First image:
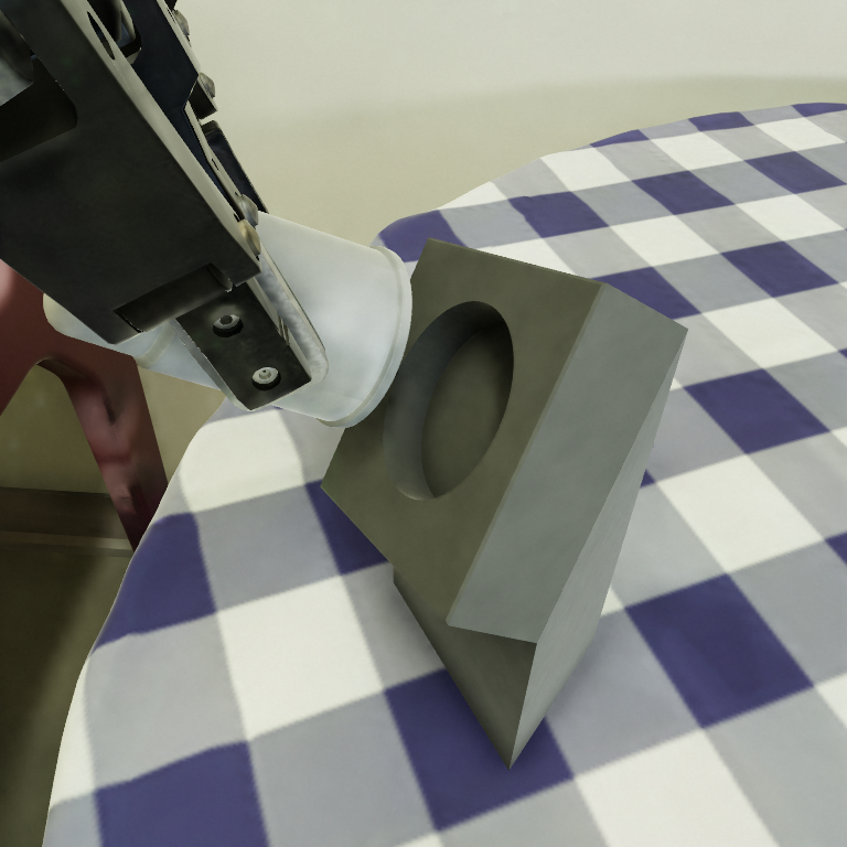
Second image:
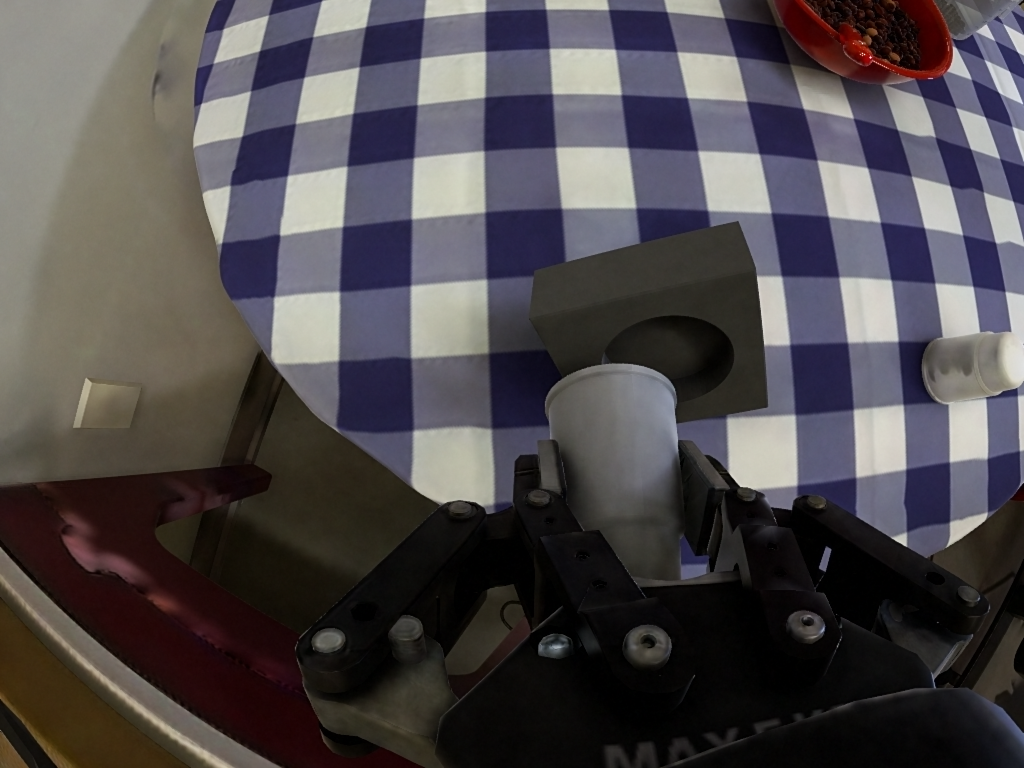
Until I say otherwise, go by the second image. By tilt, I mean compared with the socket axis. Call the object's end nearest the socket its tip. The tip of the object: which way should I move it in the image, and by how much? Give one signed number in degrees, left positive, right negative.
-3.7°
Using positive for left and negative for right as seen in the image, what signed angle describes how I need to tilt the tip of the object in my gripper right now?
-3.7°
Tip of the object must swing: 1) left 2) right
2
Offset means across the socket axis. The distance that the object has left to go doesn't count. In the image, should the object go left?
No
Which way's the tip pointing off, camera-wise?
Toward the camera.
